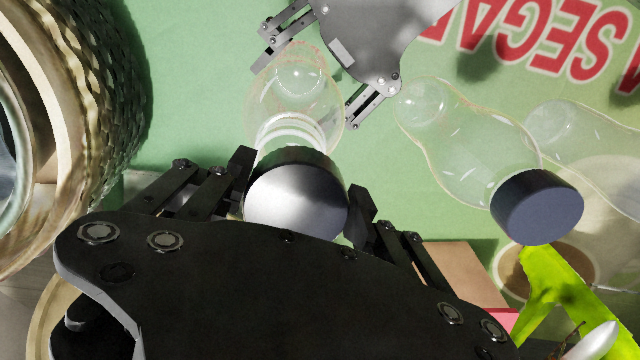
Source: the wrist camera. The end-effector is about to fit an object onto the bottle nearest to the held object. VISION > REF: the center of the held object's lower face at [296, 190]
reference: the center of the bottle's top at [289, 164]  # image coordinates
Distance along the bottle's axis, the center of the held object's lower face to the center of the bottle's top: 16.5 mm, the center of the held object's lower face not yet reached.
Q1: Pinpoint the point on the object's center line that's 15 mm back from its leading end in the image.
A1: [296, 208]

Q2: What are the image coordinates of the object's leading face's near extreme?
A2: [300, 145]

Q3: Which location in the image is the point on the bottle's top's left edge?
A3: [252, 161]

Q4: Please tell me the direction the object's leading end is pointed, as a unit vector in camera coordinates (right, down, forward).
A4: [-0.06, -0.42, 0.91]

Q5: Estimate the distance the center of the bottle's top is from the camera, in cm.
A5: 14.5 cm

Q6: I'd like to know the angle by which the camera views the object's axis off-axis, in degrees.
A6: 27°

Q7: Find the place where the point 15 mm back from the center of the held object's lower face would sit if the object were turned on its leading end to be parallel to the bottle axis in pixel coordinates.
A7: [295, 211]

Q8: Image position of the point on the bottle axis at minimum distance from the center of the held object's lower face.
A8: [287, 182]

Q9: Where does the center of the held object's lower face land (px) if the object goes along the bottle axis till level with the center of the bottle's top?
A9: [297, 172]

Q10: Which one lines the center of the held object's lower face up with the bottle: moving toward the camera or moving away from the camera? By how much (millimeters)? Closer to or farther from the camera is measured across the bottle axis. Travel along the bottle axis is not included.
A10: Toward, 4 mm

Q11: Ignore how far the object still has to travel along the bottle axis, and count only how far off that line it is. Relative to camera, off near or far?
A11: Far

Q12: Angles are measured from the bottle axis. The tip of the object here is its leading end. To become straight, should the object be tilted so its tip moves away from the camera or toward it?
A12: It should be tilted so its tip moves toward the camera.

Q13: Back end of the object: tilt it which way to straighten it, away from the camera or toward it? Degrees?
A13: Away from the camera, 5°

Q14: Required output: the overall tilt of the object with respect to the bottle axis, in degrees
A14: 6°
